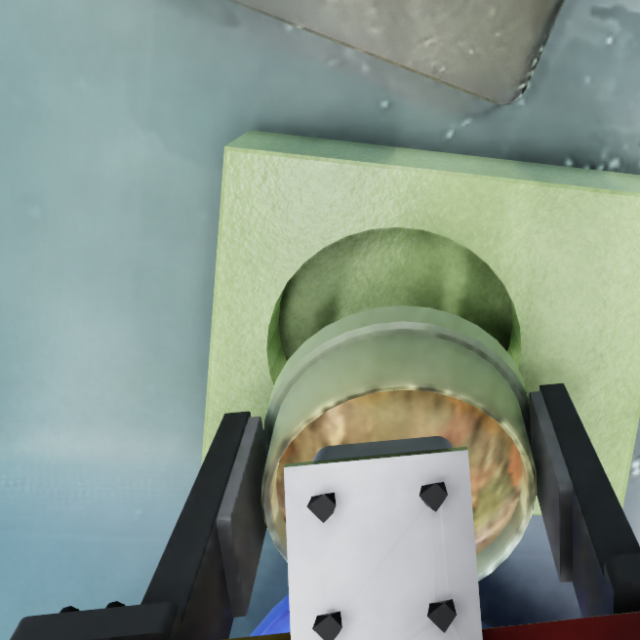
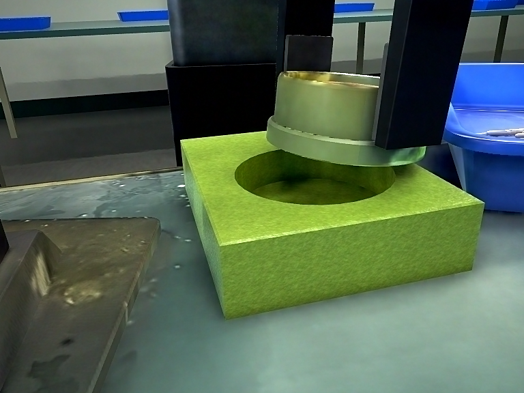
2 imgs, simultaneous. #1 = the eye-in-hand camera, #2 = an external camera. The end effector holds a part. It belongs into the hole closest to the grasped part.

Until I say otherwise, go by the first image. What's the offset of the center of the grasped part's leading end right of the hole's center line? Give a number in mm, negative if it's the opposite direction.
2.2

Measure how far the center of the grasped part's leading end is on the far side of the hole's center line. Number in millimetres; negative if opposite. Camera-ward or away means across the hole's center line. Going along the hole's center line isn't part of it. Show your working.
The first image: leading end at (400, 419), hole at (395, 349)
The second image: leading end at (343, 145), hole at (313, 171)
Let g be the gap along the axis, d the offset away from the first image's camera, and s the offset to the right in the first image
s ≈ 2.2 mm
In the first image it looks 19.0 mm out along the axis: 0.43 g + 0.9 d - 0.01 s = 19.0
In the second image it looks 12.2 mm out along the axis: 0.93 g + 0.16 d + 0.32 s = 12.2
Solving: g = 9.5 mm, d = 16.6 mm
So: 16.6

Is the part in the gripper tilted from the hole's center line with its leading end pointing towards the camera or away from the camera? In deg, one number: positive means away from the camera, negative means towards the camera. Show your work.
If it were straight, the part would be seen about 30° from end-on
It's seen about 38° from end-on
Its tail end leans 38 - 30 = 8° away from the camera, so its leading end points towards the camera
So: -8

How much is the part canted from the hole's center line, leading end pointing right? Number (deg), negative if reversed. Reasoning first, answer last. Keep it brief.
Leading end at (400, 419)
10 mm back along its center line: (400, 442)
If it were straight, that would be at (399, 438)
The difference has a component of 1.1 px right
At about 3.69 px/mm, that's 1.1 / 3.69 = 0.3 mm
Its tail end leans asin(0.3 / 10) = 2° that way, so its leading end points left
So: -2
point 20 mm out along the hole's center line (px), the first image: (393, 383)
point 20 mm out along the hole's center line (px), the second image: (314, 129)
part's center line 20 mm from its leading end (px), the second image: (349, 103)
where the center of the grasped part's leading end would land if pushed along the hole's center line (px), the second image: (342, 164)
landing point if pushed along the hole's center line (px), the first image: (400, 401)

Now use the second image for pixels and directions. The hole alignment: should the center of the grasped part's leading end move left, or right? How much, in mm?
13.5 mm left

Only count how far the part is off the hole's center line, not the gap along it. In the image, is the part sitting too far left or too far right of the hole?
Right

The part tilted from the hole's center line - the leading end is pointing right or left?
left

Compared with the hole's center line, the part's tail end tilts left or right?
right
